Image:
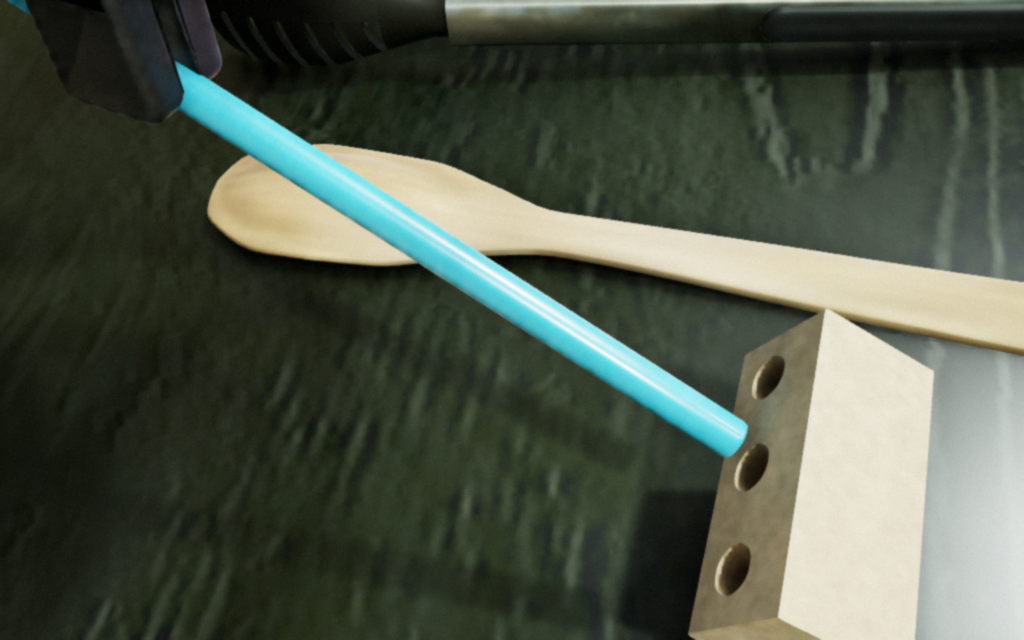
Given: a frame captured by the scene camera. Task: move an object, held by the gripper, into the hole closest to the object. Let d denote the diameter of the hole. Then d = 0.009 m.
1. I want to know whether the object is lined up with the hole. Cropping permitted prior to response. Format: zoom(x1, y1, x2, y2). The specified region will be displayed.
zoom(610, 340, 800, 530)
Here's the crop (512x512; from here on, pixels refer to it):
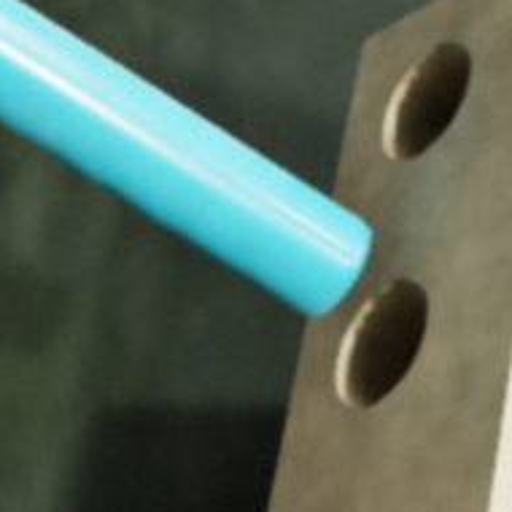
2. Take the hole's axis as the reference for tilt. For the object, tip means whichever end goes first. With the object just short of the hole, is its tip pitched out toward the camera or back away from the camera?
Out toward the camera
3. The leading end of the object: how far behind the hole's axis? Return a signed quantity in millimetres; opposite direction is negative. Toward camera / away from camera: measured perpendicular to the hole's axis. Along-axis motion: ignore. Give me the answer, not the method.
3
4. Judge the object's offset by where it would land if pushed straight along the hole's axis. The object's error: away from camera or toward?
Away from the camera.
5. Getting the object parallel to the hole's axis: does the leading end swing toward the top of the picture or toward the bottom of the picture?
Up
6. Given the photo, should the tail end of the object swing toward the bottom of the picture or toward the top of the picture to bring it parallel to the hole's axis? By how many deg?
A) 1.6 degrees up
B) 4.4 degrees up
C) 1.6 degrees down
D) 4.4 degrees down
D
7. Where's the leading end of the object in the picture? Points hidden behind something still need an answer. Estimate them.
[344, 275]
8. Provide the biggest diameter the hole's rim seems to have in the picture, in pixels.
140 px
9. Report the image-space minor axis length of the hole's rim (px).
73 px
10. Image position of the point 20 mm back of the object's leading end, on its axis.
[82, 108]
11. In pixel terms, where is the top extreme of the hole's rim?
[414, 279]
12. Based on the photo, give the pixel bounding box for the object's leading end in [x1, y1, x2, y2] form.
[311, 228, 379, 324]
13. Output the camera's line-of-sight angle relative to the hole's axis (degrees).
60.8 degrees
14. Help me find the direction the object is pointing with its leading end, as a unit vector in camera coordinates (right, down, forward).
[0.84, 0.54, 0.01]
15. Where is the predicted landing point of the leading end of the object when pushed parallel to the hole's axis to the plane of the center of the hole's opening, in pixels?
[381, 295]
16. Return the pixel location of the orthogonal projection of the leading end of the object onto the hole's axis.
[343, 323]
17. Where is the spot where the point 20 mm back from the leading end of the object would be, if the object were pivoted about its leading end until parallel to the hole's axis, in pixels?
[85, 136]
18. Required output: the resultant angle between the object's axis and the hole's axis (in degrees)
12.6 degrees
